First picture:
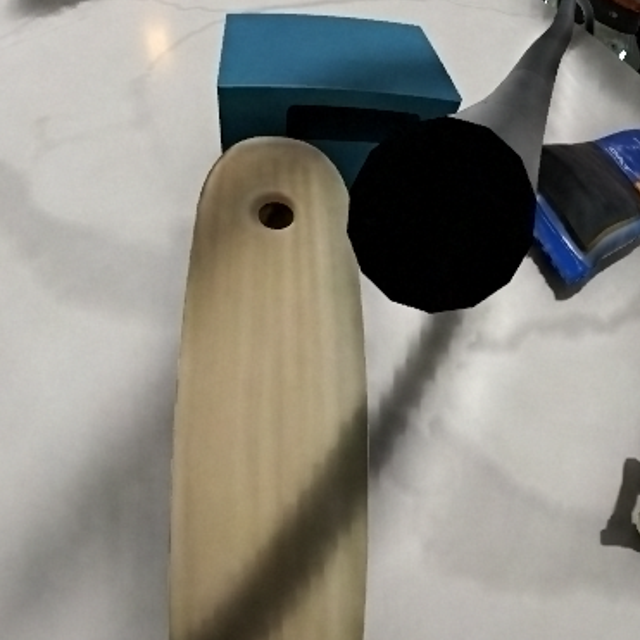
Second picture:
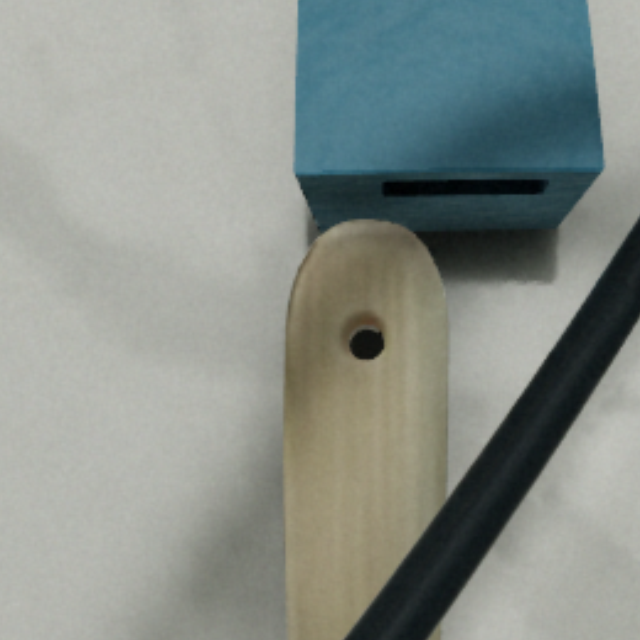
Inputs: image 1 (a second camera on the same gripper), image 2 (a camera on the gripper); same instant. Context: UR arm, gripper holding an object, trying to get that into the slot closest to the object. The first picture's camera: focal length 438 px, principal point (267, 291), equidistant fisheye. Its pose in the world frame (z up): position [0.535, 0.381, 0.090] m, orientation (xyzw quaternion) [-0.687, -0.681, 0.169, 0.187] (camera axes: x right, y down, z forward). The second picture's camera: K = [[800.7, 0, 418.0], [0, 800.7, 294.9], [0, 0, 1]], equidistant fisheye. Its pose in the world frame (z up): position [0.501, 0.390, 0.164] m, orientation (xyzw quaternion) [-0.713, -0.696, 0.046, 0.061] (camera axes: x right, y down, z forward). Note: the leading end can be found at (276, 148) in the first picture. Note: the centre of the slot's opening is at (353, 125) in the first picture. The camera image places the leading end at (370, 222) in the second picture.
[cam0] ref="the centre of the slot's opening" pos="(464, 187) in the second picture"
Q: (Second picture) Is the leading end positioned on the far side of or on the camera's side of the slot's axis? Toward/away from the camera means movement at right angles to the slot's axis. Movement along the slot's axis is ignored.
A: Far side
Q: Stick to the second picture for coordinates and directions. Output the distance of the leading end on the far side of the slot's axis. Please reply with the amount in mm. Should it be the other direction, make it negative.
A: 2
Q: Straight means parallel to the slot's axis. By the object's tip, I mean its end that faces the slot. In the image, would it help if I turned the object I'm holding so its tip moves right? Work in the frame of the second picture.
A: No
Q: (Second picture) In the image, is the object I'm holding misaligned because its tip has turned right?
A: Yes
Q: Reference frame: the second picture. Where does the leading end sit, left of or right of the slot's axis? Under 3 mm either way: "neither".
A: Left
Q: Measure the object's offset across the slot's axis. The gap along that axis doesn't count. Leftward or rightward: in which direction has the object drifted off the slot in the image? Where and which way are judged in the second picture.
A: Leftward
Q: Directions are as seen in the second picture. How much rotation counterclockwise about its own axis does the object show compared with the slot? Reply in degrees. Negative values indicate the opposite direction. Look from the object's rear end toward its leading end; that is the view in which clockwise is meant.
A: -2
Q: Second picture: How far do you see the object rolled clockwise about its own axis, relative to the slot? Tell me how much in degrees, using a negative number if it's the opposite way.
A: 2
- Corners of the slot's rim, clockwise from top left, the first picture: (287, 104), (422, 113), (411, 145), (285, 139)
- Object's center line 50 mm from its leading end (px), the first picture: (267, 392)
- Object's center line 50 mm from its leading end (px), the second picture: (361, 513)
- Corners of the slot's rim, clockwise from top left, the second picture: (380, 181), (551, 179), (542, 194), (382, 196)
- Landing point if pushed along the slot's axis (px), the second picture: (370, 194)
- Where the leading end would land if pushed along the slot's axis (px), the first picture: (276, 132)
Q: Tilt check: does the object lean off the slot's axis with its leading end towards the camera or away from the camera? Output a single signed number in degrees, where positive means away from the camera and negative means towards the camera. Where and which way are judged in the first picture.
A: 0
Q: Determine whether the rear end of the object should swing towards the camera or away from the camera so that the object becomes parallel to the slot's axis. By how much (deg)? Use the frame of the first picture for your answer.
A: 0°
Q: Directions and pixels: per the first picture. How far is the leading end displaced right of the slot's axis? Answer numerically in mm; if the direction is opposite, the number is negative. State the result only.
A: -17
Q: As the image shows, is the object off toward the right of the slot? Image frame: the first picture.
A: No
